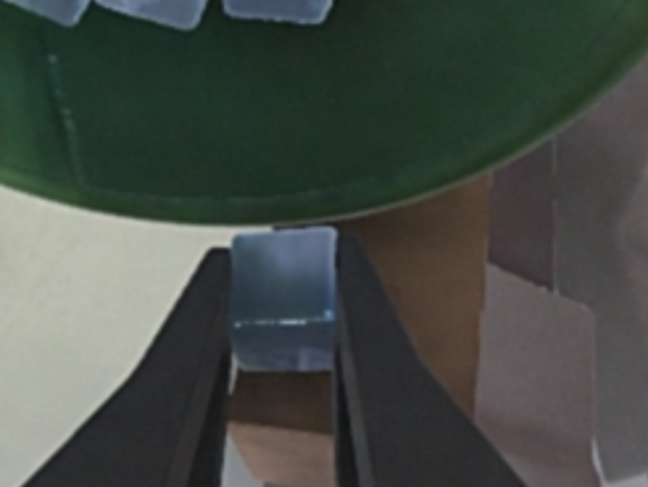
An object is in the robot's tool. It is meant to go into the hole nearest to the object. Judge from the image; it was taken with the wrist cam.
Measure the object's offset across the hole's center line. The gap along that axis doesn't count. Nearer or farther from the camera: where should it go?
farther
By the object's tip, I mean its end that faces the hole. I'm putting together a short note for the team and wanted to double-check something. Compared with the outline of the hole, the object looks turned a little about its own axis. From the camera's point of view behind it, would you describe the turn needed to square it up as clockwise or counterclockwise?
Clockwise
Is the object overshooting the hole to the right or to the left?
left
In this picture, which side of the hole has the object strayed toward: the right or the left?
It has strayed toward the left.
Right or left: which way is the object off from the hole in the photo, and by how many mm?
Left, 7.9 mm
